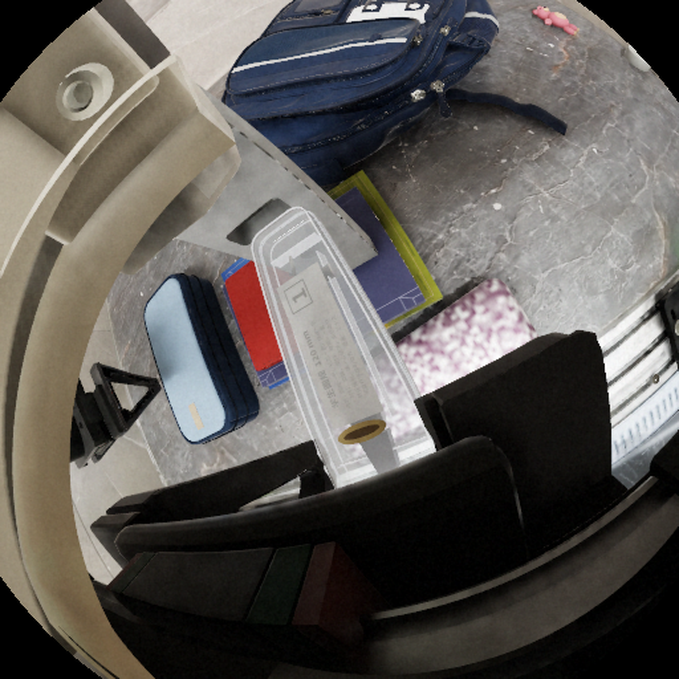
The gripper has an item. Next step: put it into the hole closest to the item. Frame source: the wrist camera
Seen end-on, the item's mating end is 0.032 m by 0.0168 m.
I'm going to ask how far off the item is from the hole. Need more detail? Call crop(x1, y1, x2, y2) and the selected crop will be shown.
crop(60, 80, 470, 490)
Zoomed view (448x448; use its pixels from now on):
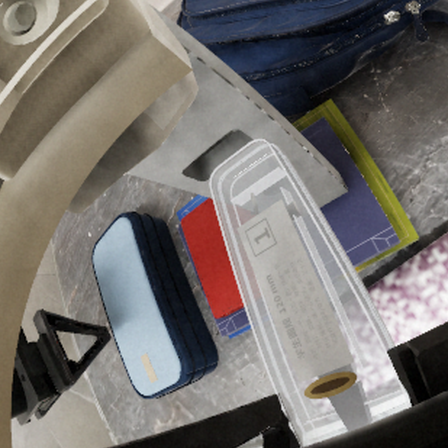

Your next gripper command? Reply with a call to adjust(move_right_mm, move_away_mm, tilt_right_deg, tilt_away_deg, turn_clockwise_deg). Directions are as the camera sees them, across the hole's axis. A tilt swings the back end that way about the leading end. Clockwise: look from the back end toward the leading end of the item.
adjust(-9.3, 8.1, 1, 3, 0)

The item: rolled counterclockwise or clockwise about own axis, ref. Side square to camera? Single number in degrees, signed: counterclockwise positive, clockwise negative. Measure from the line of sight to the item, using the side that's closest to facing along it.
22

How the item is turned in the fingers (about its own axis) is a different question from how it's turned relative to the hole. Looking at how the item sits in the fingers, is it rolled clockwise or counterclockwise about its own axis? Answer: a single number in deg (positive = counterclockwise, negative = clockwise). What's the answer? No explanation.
10

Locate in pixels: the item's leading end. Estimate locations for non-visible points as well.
x=242, y=158

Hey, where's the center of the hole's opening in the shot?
x=218, y=157

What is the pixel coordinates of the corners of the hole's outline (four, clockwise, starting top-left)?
x=178, y=173, x=235, y=126, x=257, y=142, x=204, y=182

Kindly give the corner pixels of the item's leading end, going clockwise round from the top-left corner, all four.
x=207, y=171, x=258, y=132, x=277, y=147, x=229, y=181

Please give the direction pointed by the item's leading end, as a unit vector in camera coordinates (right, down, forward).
[-0.40, -0.90, 0.18]

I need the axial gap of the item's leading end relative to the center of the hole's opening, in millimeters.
11.8 mm

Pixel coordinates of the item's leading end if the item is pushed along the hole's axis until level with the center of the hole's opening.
x=233, y=138

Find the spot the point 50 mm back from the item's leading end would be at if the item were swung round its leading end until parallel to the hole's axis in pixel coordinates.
x=292, y=268
